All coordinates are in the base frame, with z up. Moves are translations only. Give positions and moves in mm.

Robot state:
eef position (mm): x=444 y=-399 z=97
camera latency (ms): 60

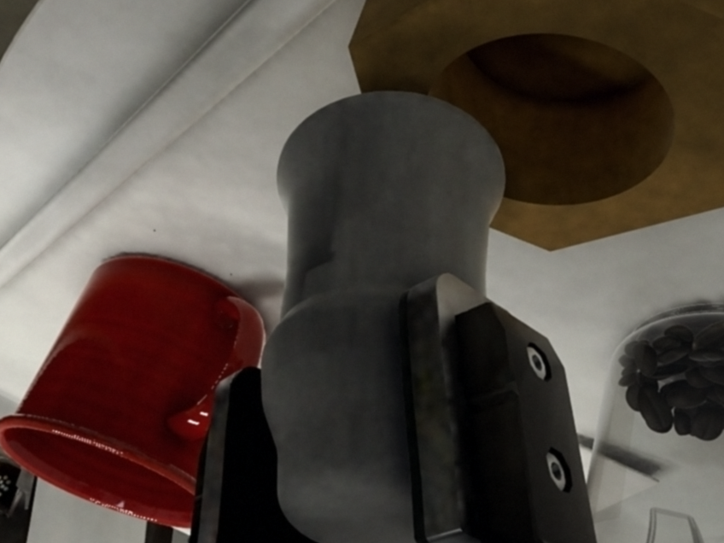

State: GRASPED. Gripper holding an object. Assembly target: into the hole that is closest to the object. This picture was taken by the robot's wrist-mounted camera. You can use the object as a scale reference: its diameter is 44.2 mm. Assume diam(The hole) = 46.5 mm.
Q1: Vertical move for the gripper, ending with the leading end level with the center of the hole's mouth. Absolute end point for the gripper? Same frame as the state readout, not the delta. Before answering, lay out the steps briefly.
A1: Now at x=444 y=-399 z=97
Move by x=0 y=0 z=-15
x: 444 + 0 = 444
y: -399 + 0 = -399
z: 97 - 15 = 82
So: x=444 y=-399 z=82
